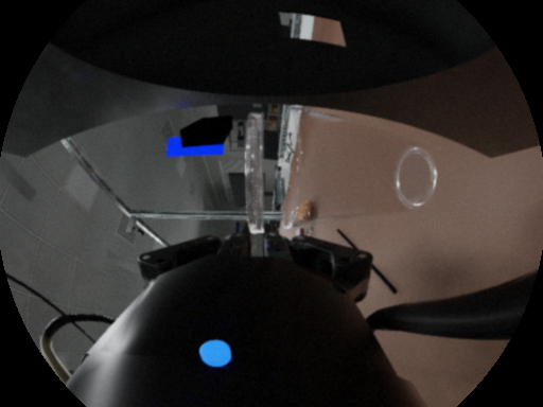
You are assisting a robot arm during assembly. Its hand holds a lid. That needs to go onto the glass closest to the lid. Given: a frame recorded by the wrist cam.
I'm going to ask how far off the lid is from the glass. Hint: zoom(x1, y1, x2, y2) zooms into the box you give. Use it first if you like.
zoom(170, 50, 380, 260)
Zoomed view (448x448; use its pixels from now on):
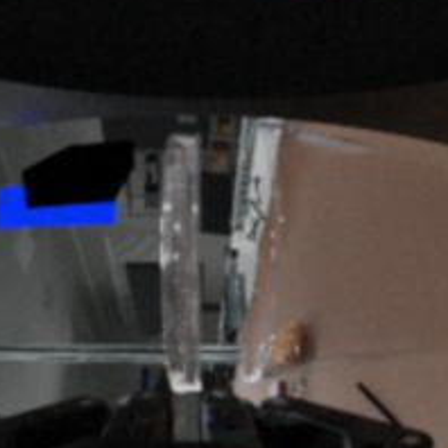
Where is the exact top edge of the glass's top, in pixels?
(247, 123)
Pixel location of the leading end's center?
(201, 261)
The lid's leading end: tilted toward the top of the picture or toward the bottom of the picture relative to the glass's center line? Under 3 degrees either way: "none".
none
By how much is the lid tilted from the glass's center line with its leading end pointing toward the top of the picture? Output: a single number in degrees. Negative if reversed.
2
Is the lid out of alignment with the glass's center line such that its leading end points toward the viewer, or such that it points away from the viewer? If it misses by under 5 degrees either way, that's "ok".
ok
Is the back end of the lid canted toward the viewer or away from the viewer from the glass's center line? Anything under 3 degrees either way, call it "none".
none
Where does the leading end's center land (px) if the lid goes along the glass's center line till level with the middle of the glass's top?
(243, 262)
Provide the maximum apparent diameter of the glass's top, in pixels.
265 px
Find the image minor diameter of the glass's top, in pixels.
37 px
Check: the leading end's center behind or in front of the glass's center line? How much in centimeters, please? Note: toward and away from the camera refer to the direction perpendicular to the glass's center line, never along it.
Unclear from this view: probably between 0.60 cm behind and 3.30 cm behind. I'd look again from closer, or from another side.
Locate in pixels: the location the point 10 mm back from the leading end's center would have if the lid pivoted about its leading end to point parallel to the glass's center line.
(176, 261)
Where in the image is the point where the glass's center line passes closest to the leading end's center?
(202, 249)
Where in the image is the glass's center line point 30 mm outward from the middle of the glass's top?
(165, 249)
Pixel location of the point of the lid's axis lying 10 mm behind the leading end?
(176, 262)
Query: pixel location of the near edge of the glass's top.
(271, 247)
